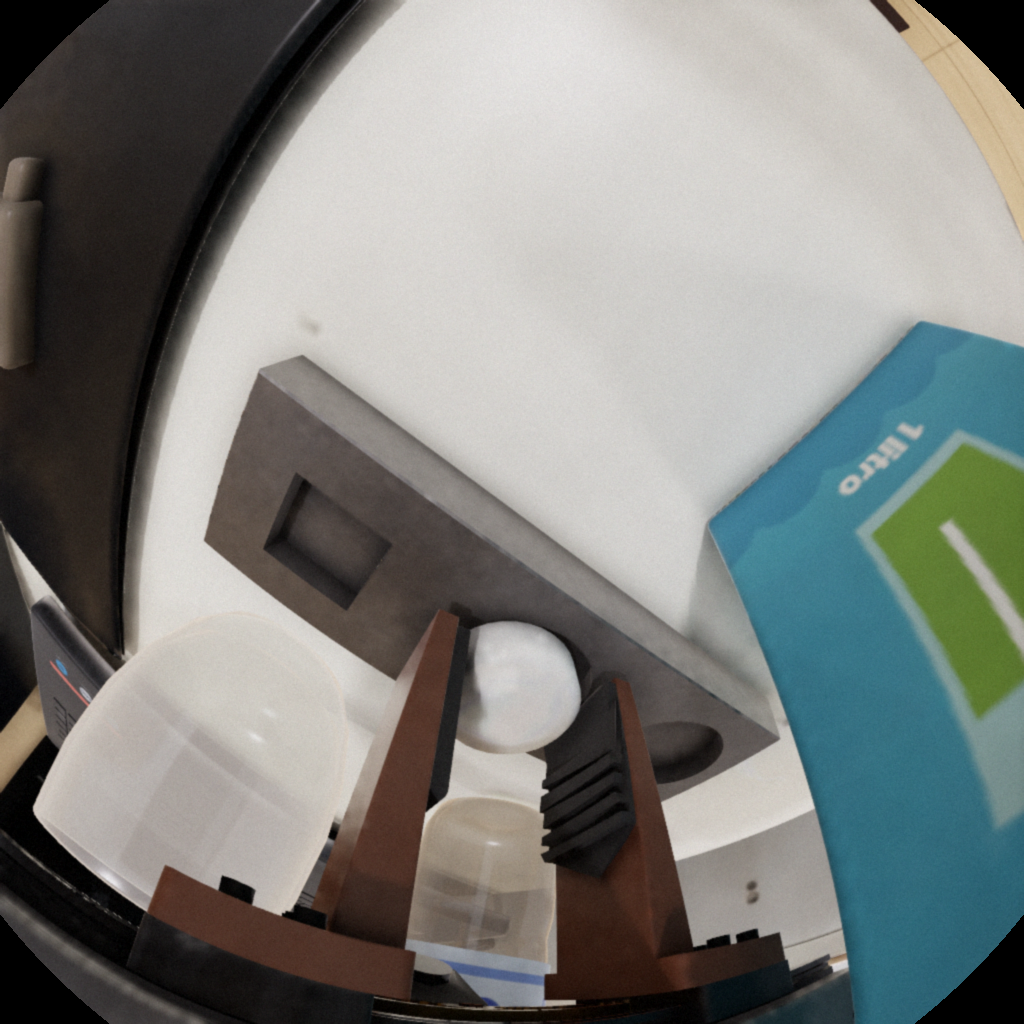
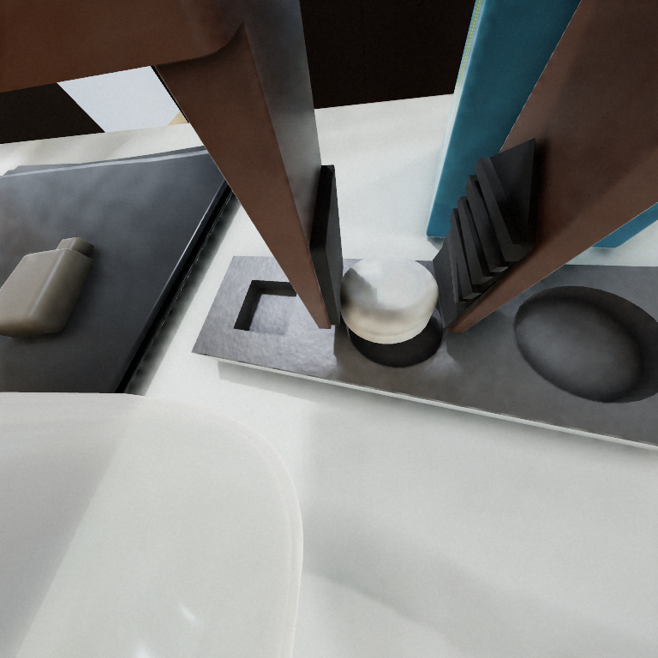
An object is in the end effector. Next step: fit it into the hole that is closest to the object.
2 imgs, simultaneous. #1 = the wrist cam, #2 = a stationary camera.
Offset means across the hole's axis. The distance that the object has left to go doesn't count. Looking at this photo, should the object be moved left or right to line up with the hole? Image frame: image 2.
It should be moved right.

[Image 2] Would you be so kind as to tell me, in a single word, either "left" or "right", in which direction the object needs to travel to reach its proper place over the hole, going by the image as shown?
right

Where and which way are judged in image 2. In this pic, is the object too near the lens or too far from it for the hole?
Too far

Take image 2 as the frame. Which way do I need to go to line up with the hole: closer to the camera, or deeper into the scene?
Closer to the camera.

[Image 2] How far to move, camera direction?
2.5 mm toward the camera.

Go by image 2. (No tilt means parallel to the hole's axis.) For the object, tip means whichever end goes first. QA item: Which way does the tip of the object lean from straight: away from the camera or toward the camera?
The tip leans 13° toward the camera.

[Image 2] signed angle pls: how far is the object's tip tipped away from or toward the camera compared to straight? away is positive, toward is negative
-13°

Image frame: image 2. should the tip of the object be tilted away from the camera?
yes

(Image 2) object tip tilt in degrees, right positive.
-4
